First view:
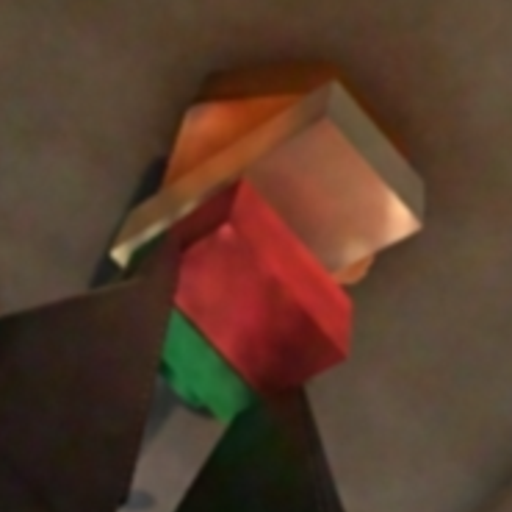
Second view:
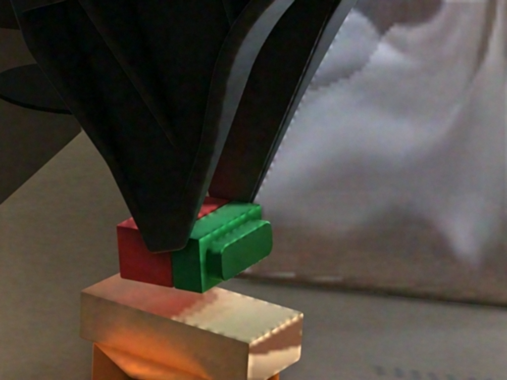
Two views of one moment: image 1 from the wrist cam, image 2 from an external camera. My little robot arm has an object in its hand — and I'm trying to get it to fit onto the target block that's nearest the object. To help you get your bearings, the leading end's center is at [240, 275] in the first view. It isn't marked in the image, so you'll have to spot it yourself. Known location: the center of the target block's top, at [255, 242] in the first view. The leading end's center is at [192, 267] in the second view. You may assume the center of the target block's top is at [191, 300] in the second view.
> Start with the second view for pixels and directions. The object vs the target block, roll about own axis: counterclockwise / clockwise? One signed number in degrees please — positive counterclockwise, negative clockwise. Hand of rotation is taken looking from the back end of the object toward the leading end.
0
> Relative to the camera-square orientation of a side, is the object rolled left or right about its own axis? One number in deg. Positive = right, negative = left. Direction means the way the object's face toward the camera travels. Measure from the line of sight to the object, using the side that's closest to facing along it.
-36
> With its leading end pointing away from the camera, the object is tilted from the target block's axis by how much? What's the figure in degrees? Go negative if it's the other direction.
0
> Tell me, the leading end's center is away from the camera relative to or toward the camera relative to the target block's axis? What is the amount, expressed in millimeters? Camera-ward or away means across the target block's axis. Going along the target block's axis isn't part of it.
toward, 1 mm
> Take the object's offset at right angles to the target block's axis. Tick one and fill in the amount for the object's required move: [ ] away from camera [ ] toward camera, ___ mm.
Away from camera, 1 mm
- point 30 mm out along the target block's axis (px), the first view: [222, 355]
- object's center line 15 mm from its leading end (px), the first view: [226, 326]
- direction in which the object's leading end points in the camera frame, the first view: [0.21, -0.41, 0.89]
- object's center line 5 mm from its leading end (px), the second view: [191, 251]
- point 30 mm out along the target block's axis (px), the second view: [196, 200]
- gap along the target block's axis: 10 mm
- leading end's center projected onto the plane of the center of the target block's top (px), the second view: [190, 301]
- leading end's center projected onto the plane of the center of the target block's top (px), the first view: [251, 240]
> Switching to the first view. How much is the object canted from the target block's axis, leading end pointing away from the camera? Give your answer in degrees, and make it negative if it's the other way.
6
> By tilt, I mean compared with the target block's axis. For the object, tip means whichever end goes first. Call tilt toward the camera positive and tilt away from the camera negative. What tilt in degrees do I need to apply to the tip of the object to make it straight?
+6°
